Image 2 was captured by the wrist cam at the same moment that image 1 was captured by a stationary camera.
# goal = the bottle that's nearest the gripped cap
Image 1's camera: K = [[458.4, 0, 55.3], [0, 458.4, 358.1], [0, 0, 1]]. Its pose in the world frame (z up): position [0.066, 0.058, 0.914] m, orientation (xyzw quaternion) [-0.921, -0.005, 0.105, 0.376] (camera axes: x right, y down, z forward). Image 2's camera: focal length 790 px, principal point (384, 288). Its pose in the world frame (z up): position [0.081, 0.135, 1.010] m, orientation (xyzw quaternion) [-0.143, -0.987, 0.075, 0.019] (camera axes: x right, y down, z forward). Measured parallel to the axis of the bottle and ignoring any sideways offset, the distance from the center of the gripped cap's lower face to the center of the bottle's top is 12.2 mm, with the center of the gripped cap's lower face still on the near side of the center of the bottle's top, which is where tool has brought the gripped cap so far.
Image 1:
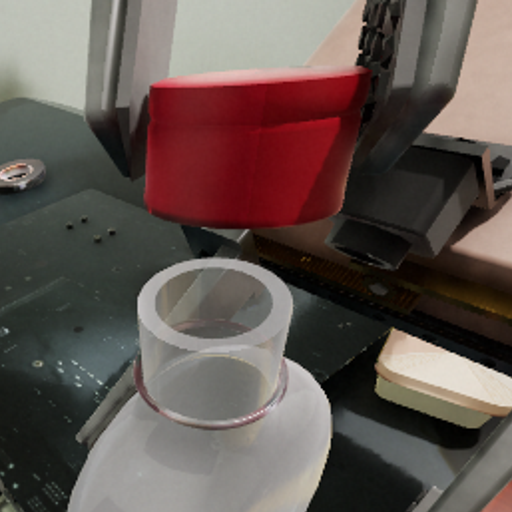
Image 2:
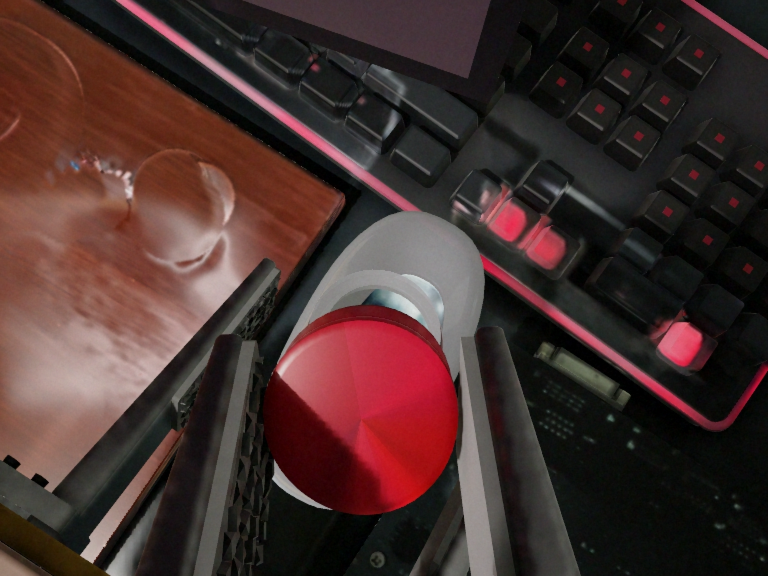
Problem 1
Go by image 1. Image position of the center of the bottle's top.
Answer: (211, 300)

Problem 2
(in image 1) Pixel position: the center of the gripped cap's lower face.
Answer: (235, 200)

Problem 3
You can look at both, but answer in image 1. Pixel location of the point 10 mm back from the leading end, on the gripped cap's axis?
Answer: (244, 133)

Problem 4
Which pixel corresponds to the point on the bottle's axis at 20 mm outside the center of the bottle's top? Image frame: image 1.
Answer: (218, 188)

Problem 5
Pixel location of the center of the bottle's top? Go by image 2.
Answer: (374, 334)

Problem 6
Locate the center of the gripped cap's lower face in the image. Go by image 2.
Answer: (365, 393)

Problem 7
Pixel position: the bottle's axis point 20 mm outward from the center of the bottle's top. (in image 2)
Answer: (375, 323)

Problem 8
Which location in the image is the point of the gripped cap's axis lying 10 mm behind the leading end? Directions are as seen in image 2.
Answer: (363, 406)

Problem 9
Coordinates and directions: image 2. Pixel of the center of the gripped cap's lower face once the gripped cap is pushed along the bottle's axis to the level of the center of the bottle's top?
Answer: (365, 394)

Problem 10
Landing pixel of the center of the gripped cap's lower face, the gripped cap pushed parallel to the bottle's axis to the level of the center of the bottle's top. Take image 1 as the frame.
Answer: (230, 262)

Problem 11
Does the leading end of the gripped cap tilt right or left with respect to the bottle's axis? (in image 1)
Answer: Left

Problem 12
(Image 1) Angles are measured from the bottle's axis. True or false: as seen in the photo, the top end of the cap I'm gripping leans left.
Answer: False

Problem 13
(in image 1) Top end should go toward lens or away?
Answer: toward

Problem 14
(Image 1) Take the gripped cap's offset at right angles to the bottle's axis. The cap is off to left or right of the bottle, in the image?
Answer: Right

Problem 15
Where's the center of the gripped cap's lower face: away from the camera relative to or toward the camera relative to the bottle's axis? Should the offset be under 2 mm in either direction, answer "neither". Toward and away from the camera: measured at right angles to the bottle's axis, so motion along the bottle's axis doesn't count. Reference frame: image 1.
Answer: Away

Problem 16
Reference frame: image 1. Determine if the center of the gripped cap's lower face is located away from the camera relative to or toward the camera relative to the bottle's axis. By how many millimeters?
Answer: 11 mm away

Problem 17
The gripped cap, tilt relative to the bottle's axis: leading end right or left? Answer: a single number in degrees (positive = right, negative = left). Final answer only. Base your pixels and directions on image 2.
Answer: 1.4
